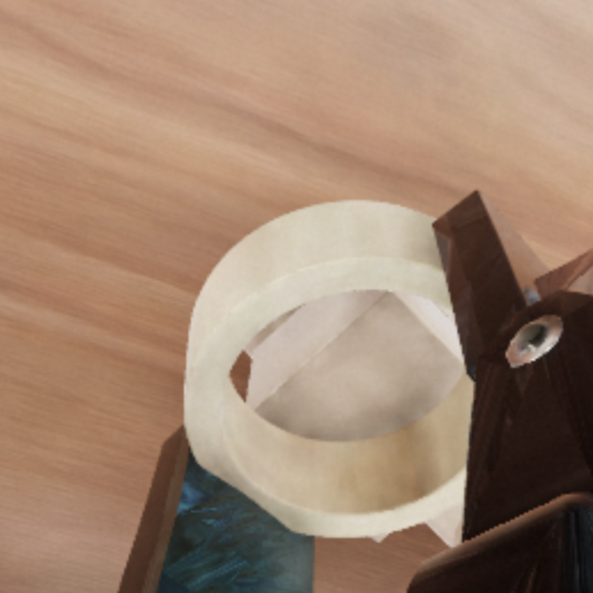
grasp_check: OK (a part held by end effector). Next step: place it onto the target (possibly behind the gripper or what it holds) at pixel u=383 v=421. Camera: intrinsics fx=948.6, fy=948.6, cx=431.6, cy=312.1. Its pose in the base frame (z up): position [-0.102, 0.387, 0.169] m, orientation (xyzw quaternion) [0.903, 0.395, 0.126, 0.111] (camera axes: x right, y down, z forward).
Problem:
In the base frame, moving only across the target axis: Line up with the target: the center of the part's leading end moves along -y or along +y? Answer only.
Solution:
-y
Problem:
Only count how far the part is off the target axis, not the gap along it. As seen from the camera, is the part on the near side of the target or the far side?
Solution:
near
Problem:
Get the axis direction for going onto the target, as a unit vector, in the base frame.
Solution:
[0.00, 0.00, -1.00]
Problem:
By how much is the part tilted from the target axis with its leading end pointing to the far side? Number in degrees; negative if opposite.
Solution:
-14
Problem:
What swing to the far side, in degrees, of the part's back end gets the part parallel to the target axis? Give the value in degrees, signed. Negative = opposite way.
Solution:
-14
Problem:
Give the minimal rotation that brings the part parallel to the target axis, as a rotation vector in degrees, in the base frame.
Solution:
[-8, -12, 0]
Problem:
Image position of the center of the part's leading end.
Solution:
x=350, y=340
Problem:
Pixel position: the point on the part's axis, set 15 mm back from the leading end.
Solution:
x=363, y=410
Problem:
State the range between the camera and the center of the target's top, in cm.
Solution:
13.7 cm
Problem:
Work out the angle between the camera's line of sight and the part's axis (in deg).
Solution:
34°
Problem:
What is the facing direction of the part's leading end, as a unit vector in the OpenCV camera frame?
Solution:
[-0.17, -0.52, 0.84]
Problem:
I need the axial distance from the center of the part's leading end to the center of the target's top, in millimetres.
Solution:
8 mm
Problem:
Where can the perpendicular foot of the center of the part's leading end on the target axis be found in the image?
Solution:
x=388, y=445
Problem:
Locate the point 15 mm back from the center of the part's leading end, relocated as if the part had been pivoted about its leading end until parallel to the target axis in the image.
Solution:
x=357, y=383
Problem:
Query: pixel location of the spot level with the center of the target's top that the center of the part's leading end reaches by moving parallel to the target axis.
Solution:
x=347, y=322
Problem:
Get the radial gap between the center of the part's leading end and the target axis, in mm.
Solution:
16 mm
